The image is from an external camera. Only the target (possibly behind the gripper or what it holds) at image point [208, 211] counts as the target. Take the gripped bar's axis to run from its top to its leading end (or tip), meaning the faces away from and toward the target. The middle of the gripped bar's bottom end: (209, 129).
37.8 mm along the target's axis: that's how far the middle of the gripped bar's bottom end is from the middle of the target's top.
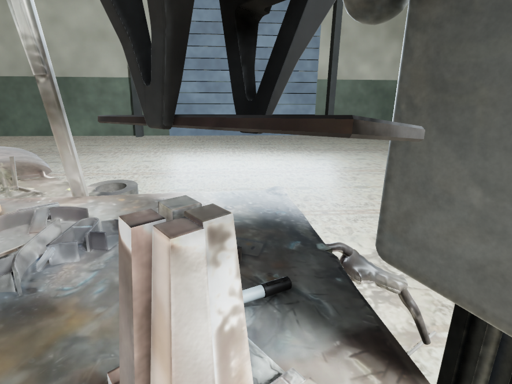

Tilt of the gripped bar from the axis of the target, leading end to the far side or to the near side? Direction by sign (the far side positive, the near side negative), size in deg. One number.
-7
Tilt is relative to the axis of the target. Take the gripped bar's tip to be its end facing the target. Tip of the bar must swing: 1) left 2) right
2
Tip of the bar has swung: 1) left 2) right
1
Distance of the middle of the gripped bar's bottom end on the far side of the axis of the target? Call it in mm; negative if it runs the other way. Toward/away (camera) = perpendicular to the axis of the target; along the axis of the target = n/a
-2
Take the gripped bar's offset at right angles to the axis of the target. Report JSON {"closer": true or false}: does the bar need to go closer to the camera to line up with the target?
{"closer": false}
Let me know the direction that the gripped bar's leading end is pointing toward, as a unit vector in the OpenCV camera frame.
[-0.06, 0.99, 0.15]
